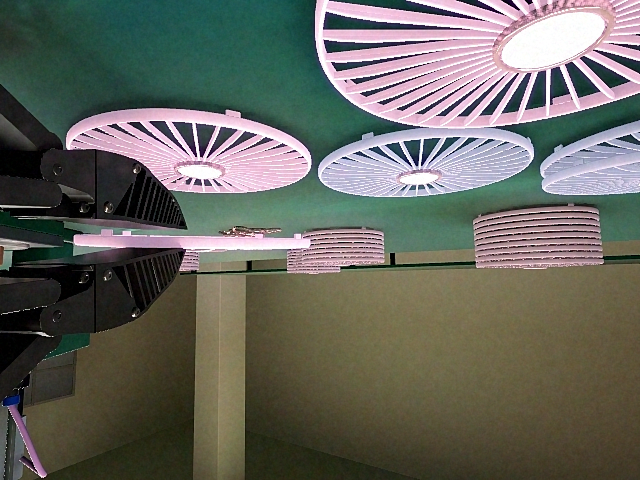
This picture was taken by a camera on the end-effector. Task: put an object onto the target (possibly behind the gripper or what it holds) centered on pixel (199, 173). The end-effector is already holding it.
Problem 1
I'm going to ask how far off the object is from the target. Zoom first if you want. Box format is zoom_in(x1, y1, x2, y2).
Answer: zoom_in(30, 50, 370, 390)
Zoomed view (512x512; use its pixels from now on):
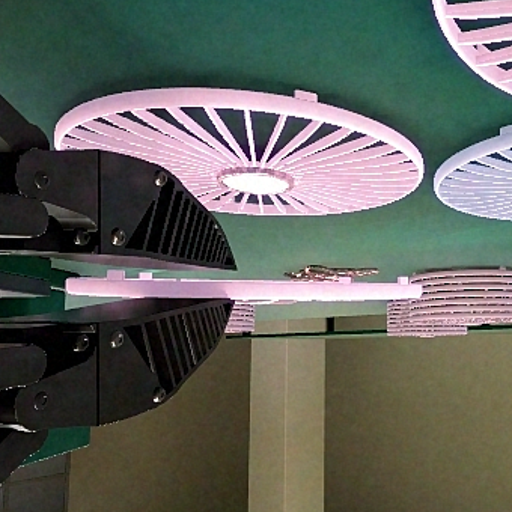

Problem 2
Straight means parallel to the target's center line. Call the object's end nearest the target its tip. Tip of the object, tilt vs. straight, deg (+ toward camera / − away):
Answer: 6.9°

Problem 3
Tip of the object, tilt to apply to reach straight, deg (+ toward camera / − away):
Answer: -6.9°

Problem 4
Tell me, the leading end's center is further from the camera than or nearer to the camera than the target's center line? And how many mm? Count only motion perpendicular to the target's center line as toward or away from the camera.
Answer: Hard to tell from this view: somewhere between 6 mm further and 16 mm further. I'd look again from closer, or from another side.

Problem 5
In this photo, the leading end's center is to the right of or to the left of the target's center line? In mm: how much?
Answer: 3 mm right

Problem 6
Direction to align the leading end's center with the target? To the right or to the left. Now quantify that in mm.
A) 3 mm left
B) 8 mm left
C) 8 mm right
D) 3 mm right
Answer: A

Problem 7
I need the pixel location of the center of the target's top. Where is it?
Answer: (255, 185)

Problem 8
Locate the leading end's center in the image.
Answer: (260, 274)

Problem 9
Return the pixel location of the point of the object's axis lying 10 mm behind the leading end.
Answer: (260, 297)

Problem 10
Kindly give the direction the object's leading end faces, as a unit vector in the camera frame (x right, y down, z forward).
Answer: [0.02, -1.00, -0.01]

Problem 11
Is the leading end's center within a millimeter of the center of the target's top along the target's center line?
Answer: no

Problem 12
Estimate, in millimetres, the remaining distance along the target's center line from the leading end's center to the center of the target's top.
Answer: 36 mm

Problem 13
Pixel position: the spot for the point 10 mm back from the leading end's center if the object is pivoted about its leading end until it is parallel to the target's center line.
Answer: (259, 297)

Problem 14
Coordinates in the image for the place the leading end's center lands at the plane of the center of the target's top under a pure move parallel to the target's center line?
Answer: (261, 193)
